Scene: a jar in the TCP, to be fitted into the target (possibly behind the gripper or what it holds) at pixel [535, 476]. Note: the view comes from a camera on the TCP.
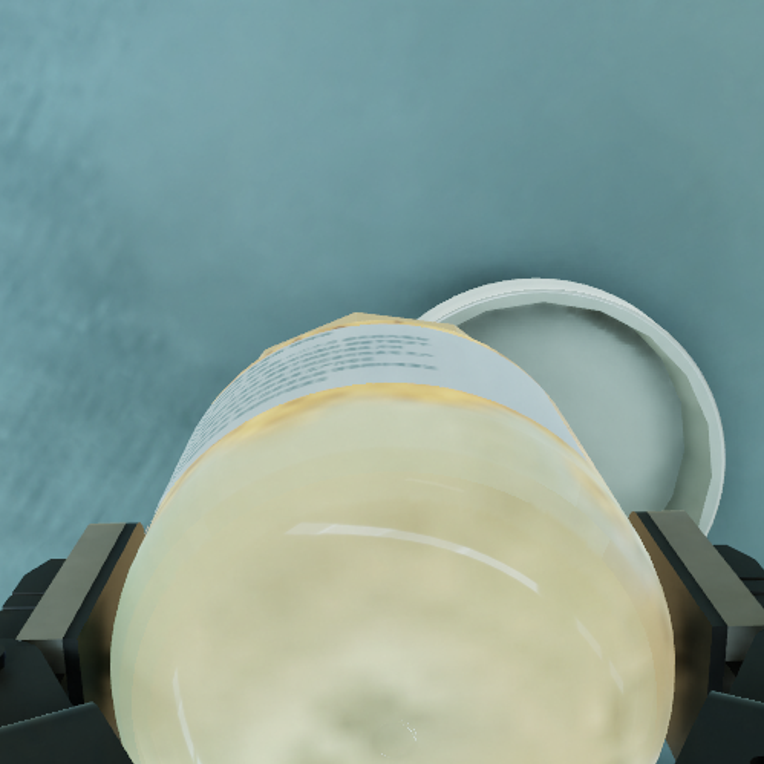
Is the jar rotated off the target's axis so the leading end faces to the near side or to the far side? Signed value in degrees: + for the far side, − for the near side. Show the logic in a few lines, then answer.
If it were straight, the jar would be seen about 20° from end-on
It's seen about 20° from end-on
Its back end leans 20 - 20 = 0°
Answer: 0
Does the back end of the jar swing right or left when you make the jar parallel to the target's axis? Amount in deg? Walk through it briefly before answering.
Leading end at (380, 490)
50 mm back along its center line: (387, 622)
If it were straight, that would be at (380, 618)
The difference has a component of 5.6 px right
At about 7.61 px/mm, that's 5.6 / 7.61 = 0.7 mm
Its back end leans asin(0.7 / 50) = 1° that way, so its leading end points left
Answer: 1° left
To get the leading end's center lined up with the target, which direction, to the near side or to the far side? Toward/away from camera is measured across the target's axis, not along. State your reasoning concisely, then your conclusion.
Leading end at (380, 490), target at (535, 476)
Gap along the axis ≈ 13.2 mm
Pushed straight in, it lands at (379, 466)
Its miss has a component of 41.9 px to the near side
Scale that way ≈ 5.1 px/mm
Offset = 41.9 / 5.1 = 8.2 mm
Answer: far side
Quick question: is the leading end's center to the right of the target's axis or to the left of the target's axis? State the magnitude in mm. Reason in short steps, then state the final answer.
Leading end at (380, 490), target at (535, 476)
Gap along the axis ≈ 13.2 mm
Pushed straight in, it lands at (379, 466)
Its miss has a component of 150.2 px left
Scale that way ≈ 5.42 px/mm
Offset = 150.2 / 5.42 = 27.7 mm
Answer: 27.7 mm left
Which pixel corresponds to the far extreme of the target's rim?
(566, 630)
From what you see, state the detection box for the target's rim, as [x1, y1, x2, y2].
[361, 303, 710, 632]
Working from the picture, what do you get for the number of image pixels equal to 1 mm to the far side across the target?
5.1
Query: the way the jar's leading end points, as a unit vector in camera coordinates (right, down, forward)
[0.01, -0.30, 0.95]
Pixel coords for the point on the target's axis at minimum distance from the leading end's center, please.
(546, 500)
